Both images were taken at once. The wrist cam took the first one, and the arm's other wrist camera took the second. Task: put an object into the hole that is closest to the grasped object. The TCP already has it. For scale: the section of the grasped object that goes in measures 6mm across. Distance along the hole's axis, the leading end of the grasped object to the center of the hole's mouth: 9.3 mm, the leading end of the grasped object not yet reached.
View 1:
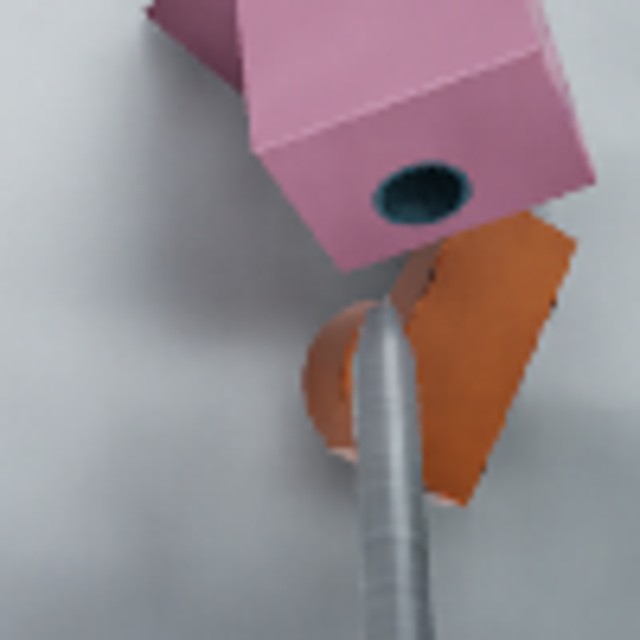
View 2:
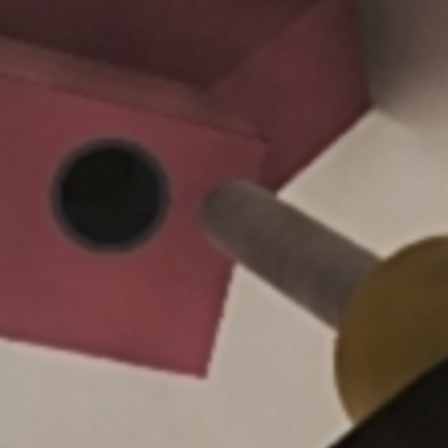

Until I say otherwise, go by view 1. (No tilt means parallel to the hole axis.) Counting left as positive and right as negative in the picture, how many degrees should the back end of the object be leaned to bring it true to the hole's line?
-5.9°
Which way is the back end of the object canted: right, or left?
It's canted left.
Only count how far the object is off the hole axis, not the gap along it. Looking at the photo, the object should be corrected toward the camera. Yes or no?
Yes
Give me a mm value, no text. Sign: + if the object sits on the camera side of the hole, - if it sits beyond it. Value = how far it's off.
-4
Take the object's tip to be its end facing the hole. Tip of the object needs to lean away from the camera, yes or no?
Yes
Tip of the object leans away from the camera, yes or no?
No
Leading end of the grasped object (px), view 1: (380, 306)
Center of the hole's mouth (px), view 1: (422, 195)
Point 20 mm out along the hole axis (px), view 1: (457, 363)
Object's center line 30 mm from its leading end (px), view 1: (396, 597)
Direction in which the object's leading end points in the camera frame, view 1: [-0.05, -0.79, 0.62]
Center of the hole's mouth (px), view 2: (110, 196)
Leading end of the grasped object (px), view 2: (216, 203)
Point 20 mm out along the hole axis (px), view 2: (142, 243)
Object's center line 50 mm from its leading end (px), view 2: (440, 347)
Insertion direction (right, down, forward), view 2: [-0.33, -0.25, 0.91]
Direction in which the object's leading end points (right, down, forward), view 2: [-0.44, -0.24, 0.86]
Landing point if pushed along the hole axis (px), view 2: (198, 183)
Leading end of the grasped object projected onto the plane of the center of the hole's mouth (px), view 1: (367, 232)
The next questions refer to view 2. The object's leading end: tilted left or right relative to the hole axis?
Left
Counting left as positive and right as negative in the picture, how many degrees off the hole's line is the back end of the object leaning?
-6.7°
